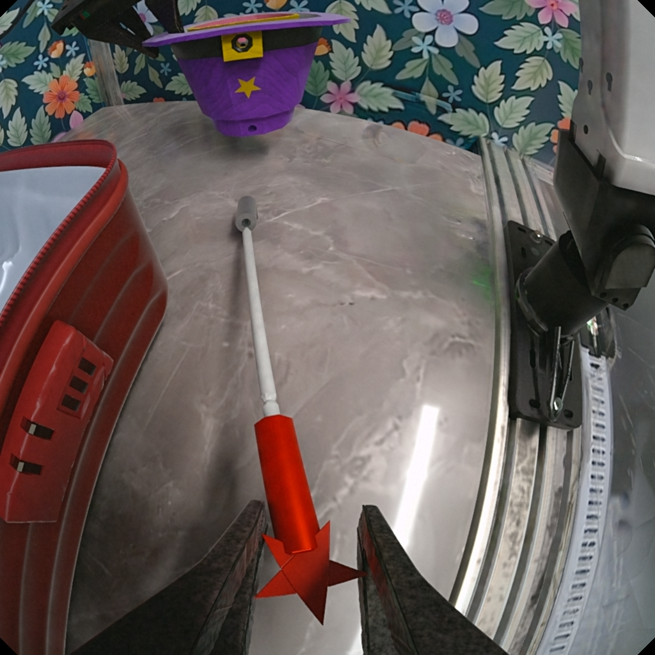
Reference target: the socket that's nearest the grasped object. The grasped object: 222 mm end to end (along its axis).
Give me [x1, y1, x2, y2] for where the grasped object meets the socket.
[190, 160, 290, 260]
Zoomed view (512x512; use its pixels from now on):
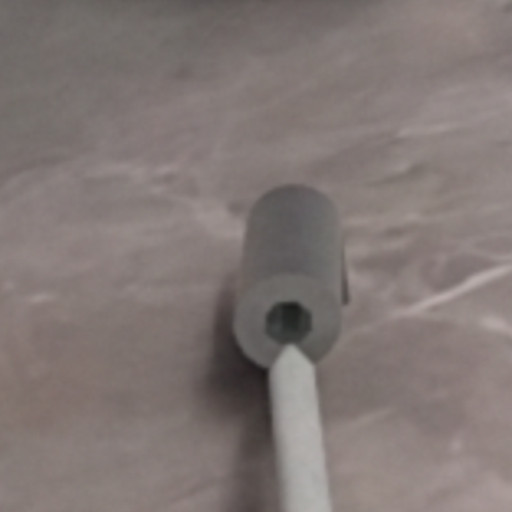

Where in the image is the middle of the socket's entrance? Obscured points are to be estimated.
(287, 323)

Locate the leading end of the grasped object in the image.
(289, 350)

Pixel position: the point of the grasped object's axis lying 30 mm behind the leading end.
(299, 458)

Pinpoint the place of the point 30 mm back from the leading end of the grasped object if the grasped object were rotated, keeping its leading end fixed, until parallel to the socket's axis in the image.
(285, 455)

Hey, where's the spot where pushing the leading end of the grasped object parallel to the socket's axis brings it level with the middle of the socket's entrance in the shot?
(289, 350)

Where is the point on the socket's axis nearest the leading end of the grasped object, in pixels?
(287, 323)

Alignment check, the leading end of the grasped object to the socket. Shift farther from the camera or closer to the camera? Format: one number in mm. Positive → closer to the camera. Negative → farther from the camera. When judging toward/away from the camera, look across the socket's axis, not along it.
4.2

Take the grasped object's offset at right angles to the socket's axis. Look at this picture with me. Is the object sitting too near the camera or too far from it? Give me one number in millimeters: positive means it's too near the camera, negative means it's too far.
-4.2 mm

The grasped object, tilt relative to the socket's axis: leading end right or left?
left

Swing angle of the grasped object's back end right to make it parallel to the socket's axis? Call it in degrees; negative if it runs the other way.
-3

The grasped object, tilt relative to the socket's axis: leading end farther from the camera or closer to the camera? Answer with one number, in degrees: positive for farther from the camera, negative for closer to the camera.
-1
